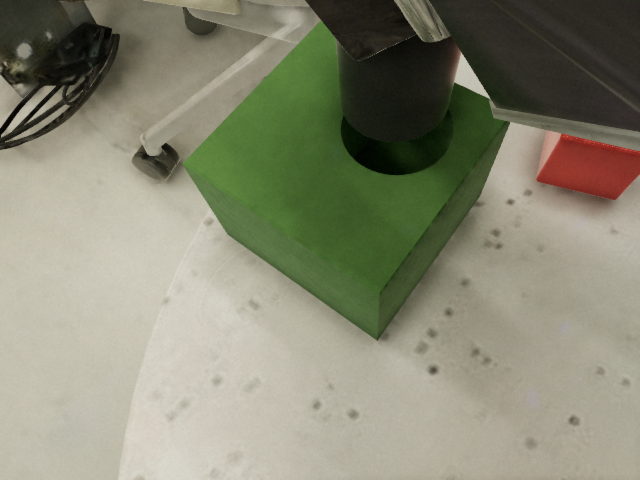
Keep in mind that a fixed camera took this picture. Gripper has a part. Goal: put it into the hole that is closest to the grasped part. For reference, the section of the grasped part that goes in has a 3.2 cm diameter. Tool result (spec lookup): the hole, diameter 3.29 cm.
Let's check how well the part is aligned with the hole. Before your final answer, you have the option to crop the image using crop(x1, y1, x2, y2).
crop(290, 0, 520, 230)
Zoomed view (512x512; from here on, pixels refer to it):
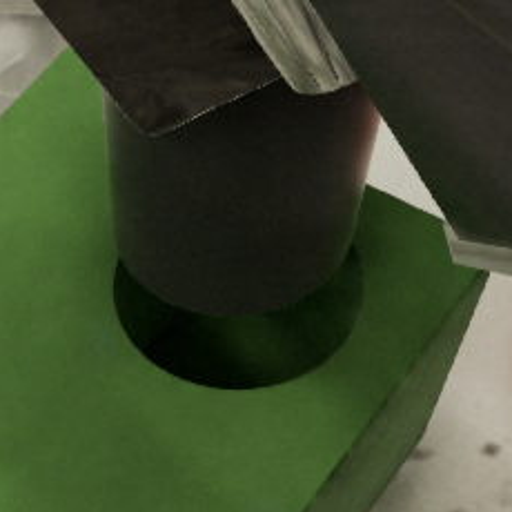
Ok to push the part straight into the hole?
No. Shift the part 1 mm right and 7 mm toward the camera. Then guide it straight in.
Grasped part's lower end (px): (231, 224)
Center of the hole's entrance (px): (237, 283)
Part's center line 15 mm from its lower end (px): (237, 137)
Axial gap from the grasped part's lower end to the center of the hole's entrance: 3 mm
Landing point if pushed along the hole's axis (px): (230, 239)
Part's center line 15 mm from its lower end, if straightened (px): (236, 140)
